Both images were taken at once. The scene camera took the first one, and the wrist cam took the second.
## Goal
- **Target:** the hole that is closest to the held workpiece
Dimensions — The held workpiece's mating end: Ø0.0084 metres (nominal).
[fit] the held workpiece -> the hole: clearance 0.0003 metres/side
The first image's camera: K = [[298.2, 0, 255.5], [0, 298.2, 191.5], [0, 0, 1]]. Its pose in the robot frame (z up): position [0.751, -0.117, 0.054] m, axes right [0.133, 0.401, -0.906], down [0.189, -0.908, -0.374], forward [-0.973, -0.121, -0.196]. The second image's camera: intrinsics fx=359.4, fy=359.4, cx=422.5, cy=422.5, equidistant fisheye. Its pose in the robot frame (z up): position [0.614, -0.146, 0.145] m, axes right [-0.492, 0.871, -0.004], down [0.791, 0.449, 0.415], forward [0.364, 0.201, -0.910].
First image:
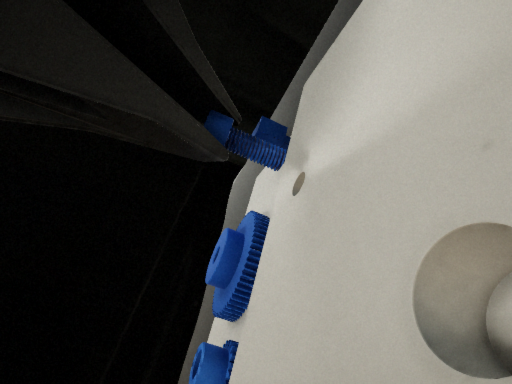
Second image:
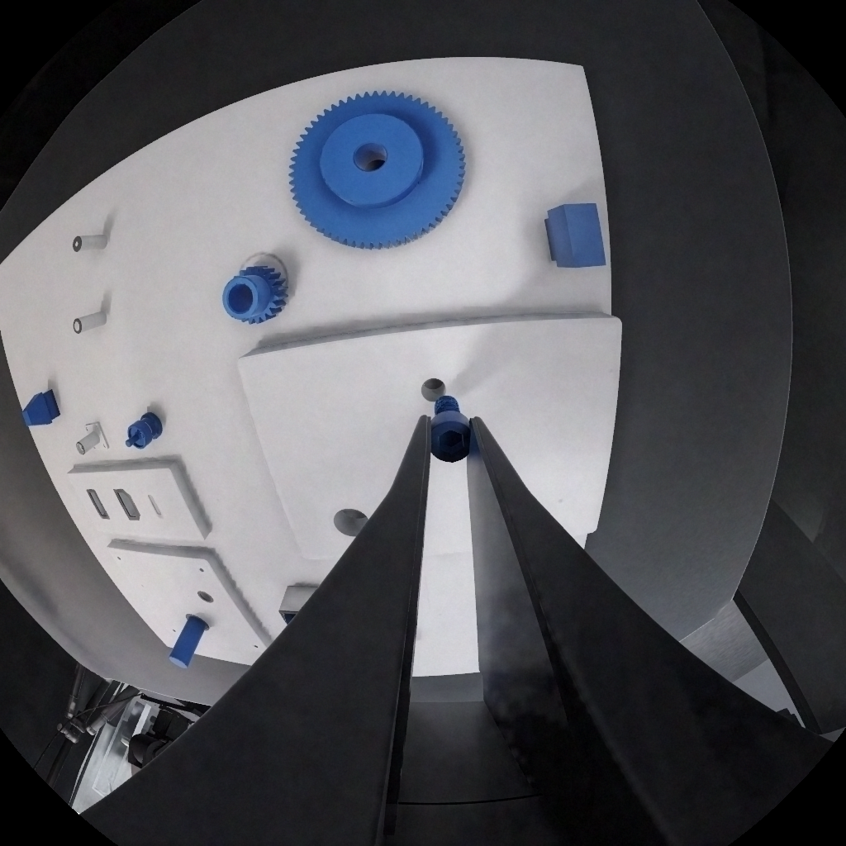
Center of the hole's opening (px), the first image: (298, 183)
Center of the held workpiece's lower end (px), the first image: (281, 160)
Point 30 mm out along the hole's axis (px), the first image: (219, 149)
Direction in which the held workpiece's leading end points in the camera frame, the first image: [0.92, 0.35, 0.19]
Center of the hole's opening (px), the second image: (433, 390)
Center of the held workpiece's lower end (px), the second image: (446, 406)
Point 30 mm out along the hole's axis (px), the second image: (436, 424)
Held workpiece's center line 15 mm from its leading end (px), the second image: (448, 423)
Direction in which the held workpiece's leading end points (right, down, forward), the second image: [0.02, -0.40, 0.92]
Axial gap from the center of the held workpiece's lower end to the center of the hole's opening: 9.0 mm
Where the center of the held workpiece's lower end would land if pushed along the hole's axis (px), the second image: (445, 397)
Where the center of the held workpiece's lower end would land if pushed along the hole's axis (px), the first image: (304, 170)

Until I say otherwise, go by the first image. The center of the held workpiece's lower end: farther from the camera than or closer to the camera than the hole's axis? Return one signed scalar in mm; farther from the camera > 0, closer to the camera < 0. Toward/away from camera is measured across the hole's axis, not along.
-0.3

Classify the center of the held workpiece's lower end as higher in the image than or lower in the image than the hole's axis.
Higher
